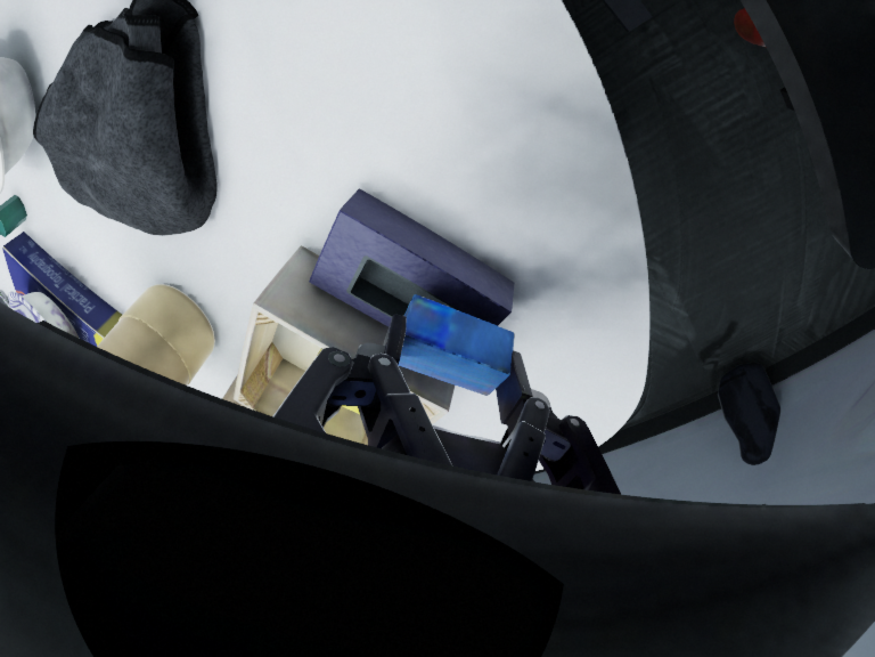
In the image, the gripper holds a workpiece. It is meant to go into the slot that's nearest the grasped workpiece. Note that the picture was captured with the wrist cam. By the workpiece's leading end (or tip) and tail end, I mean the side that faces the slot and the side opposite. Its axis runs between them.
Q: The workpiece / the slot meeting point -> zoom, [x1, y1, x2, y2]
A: [300, 120, 620, 440]
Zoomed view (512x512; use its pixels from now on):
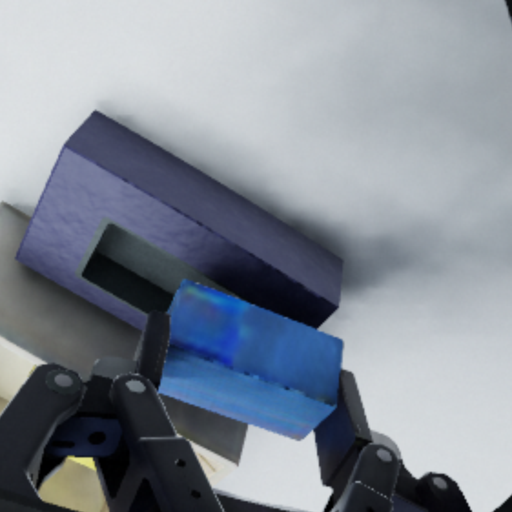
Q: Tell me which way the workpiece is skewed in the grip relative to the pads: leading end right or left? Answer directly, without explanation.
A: right
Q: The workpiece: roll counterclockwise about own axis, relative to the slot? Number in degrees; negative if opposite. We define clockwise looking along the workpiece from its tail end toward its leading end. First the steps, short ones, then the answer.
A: Across its leading end, its midline runs from (171, 301) to (327, 360)
Matched to the slot, that would run from (176, 294) to (320, 365)
So it's rolled about 9° counterclockwise
So: +9
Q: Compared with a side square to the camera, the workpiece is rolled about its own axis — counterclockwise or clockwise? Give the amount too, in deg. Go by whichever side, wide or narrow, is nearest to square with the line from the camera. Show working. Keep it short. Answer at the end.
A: Across its leading end, its midline runs from (171, 301) to (327, 360)
Square to the camera, that would run from (168, 314) to (334, 348)
So it's rolled about 15° clockwise
So: clockwise, 15°
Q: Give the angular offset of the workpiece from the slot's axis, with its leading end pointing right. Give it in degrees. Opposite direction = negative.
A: -3
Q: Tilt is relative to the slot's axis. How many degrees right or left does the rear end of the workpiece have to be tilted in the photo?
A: 3° left.
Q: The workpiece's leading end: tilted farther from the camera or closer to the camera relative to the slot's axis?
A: closer
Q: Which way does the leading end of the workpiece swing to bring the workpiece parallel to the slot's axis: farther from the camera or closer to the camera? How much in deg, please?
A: farther, 8°
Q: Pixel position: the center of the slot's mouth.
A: (166, 291)
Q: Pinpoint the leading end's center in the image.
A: (251, 331)
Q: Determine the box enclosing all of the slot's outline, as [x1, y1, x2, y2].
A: [79, 221, 258, 353]
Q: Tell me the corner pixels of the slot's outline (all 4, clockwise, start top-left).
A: (109, 221), (258, 308), (217, 353), (79, 275)
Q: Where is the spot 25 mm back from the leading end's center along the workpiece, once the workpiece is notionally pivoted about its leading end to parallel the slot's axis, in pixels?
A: (238, 383)
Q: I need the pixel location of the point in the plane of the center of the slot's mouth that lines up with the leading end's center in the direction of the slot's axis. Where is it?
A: (255, 316)
